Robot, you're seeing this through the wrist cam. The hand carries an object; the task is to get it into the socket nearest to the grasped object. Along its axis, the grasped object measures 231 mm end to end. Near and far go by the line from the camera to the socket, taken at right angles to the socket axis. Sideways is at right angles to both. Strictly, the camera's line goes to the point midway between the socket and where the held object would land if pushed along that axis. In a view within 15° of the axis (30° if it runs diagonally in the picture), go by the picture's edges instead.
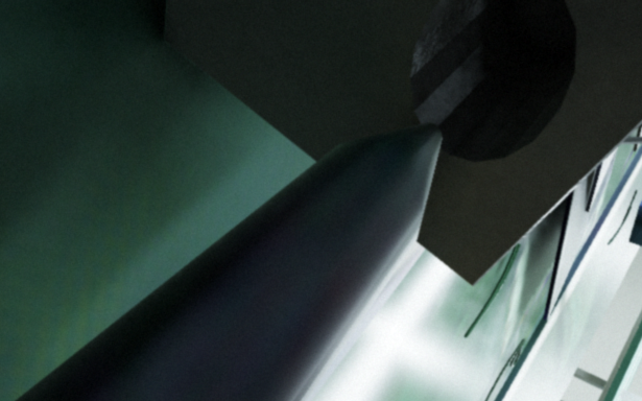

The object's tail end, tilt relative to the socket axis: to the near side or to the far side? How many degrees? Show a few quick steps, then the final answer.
If it were straight, the object would be seen about 47° from end-on
It's seen about 48° from end-on
Its tail end leans 48 - 47 = 1° to the far side, so its leading end points to the near side
So: 1° to the far side
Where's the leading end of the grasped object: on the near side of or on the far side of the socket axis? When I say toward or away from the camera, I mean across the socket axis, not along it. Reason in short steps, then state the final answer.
Leading end at (428, 138), socket at (484, 75)
Gap along the axis ≈ 5.3 mm
Pushed straight in, it lands at (443, 122)
Its miss has a component of 62.7 px to the far side
Scale that way ≈ 4.49 px/mm
Offset = 62.7 / 4.49 = 14.0 mm
So: far side
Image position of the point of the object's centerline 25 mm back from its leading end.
(346, 228)
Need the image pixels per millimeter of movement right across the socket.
6.2
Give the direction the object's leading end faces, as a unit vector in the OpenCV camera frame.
[0.59, -0.61, 0.53]
